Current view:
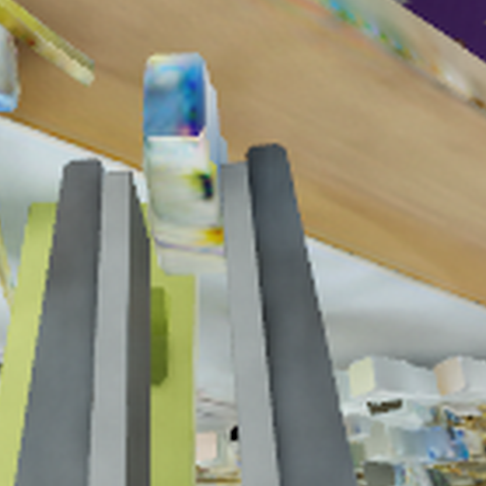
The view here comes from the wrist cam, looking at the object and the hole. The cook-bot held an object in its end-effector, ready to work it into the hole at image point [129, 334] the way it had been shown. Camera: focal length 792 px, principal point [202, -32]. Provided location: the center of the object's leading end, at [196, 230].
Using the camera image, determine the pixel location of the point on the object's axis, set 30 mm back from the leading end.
[174, 97]
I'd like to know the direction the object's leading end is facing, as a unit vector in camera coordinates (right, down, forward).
[0.07, 0.68, 0.73]
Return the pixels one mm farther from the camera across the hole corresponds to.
6.1
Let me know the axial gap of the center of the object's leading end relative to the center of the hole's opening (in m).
0.0442 m
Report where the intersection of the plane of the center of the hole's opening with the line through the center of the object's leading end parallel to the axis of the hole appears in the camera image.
[200, 350]
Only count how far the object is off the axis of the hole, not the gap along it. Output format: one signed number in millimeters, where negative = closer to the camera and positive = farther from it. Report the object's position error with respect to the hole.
-4.4
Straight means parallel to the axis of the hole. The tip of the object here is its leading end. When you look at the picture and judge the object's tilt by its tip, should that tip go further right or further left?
The tip should go further left.
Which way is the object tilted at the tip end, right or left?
Right
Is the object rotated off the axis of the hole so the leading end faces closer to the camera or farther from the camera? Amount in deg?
0°
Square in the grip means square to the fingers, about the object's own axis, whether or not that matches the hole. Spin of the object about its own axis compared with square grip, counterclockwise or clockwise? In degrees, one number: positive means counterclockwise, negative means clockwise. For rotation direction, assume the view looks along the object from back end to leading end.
-3
